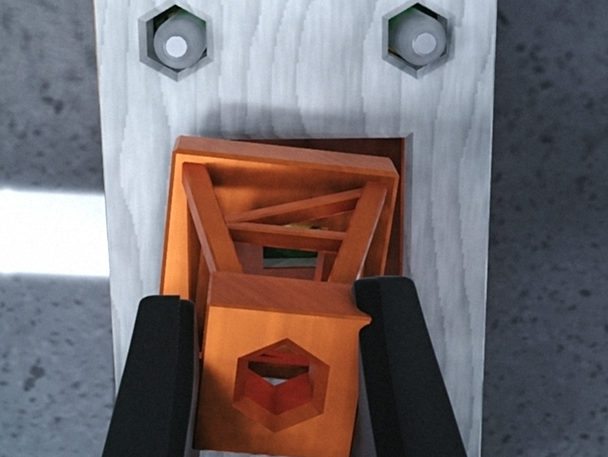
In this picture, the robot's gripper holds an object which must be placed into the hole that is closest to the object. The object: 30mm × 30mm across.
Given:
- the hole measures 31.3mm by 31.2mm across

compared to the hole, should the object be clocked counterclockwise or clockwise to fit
counterclockwise

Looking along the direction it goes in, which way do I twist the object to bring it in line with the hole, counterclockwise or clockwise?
Twist it 7° counterclockwise.

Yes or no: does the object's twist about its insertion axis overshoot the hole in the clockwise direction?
Yes

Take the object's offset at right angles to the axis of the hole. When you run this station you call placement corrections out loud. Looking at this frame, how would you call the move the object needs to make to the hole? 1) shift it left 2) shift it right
2

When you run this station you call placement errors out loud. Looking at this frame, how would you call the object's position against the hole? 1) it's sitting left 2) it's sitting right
1

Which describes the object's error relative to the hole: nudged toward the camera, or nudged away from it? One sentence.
It's nudged toward the camera.

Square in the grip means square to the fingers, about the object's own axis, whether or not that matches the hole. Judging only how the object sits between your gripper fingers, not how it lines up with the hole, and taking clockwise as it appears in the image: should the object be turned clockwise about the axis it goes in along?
No

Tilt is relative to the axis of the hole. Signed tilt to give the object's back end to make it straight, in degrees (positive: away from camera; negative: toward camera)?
-3°
